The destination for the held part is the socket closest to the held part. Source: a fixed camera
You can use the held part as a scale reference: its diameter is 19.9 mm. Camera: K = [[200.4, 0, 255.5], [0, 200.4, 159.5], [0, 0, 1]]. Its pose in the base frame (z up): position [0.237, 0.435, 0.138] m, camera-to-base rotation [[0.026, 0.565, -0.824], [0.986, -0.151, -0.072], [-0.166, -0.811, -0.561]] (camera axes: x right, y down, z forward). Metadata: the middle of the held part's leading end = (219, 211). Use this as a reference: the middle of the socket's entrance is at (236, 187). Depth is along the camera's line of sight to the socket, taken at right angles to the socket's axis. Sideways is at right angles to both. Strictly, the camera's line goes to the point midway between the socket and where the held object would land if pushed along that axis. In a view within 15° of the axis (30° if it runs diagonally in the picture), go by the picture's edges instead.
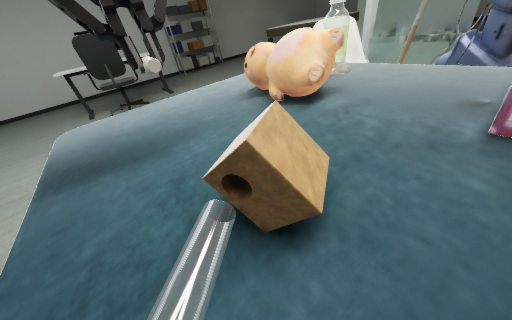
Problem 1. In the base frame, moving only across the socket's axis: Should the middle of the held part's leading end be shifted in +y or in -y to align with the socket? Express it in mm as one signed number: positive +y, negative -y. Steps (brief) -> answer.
Move right ≈ 1.1 mm, along [0.31, 0.76, -0.57]
Move away from the camera ≈ 2.5 mm, along [-0.22, -0.53, -0.82]
y: 1.1 × 0.76 + 2.5 × -0.53 = -0.5 mm
So: -0.5
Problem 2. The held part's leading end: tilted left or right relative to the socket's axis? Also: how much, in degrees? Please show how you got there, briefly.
Leading end at (219, 211)
50 mm back along its center line: (180, 308)
If it were straight, that would be at (161, 304)
The difference has a component of 17.7 px right
At about 2.49 px/mm, that's 17.7 / 2.49 = 7.1 mm
Its back end leans asin(7.1 / 50) = 8° that way, so its leading end points left
So: left, 8 deg
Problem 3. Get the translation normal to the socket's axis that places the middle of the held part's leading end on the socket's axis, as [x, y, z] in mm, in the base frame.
[-0.2, -0.5, -2.6]
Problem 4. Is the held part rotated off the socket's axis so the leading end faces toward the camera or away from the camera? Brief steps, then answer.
If it were straight, the held part would be seen about 60° from end-on
It's seen about 52° from end-on
Its back end leans 60 - 52 = 8° toward the camera, so its leading end points away from the camera
So: away
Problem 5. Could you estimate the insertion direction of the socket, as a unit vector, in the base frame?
[-0.93, 0.38, 0.00]
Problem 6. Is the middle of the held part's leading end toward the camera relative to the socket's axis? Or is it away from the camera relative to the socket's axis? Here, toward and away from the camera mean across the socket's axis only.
toward
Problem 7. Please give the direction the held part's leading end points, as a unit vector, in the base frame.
[-0.98, 0.18, -0.04]
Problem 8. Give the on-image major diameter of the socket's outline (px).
34 px
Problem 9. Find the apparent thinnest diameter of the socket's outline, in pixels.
21 px
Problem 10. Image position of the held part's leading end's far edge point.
(214, 220)
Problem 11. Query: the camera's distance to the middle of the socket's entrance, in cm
14.1 cm
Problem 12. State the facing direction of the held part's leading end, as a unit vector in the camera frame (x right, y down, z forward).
[0.16, -0.55, 0.82]
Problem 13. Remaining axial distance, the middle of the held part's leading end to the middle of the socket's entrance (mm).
23.8 mm
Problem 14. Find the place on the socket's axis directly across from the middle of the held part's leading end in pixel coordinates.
(220, 214)
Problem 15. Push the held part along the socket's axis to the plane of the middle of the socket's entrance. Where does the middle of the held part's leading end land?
(236, 184)
